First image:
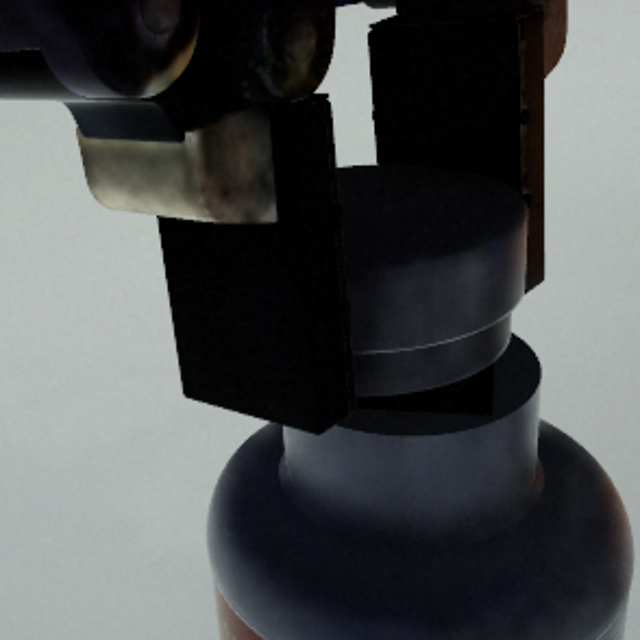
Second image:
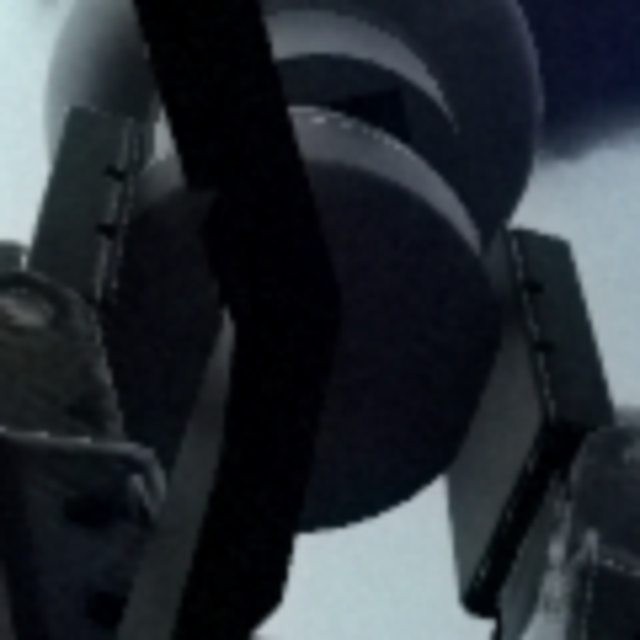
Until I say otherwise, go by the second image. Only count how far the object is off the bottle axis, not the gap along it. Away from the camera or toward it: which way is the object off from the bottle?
away

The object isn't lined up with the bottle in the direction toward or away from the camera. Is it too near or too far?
Too far

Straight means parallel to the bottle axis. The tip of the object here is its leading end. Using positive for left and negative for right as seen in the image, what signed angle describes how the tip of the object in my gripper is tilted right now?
-3°

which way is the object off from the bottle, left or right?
left

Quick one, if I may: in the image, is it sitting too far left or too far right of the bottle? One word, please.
left
